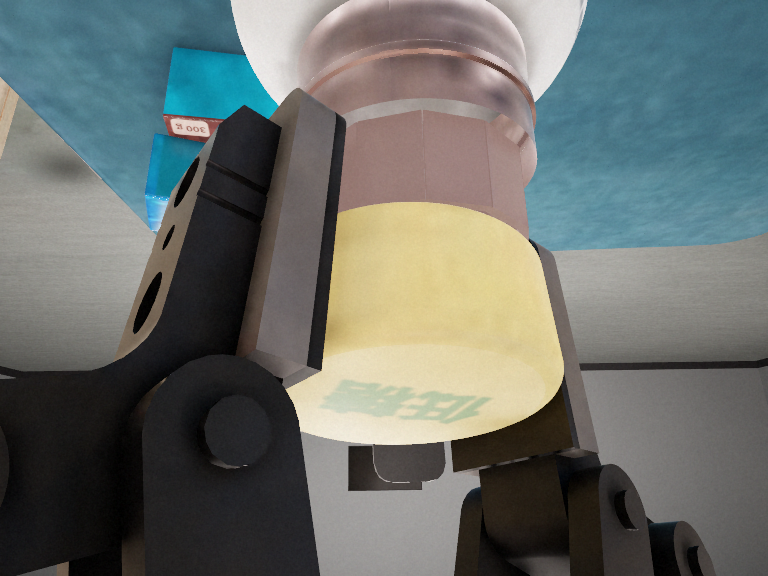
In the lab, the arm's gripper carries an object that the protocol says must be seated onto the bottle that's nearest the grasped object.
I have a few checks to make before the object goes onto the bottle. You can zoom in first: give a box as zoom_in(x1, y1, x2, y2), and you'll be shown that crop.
zoom_in(240, 130, 670, 560)
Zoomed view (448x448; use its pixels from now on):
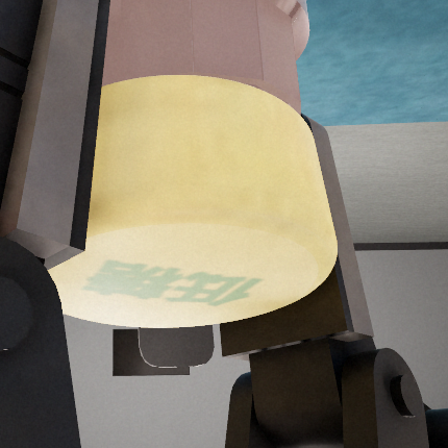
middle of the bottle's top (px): (184, 128)
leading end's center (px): (168, 171)
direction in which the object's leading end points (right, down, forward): [-0.02, -0.84, 0.55]
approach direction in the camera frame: [-0.02, -0.95, 0.32]
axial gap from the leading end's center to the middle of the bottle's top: 7.4 mm
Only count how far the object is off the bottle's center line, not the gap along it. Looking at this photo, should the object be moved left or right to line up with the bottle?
It should be moved right.
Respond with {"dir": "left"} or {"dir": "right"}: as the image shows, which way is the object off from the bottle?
{"dir": "left"}
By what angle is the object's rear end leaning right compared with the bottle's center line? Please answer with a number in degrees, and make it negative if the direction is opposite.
1
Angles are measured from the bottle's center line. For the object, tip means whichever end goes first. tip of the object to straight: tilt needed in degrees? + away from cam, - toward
-14°
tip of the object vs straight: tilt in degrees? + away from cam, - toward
+14°
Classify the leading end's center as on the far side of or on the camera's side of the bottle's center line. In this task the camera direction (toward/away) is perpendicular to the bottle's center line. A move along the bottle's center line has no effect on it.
camera's side
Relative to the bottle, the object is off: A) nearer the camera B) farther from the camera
A
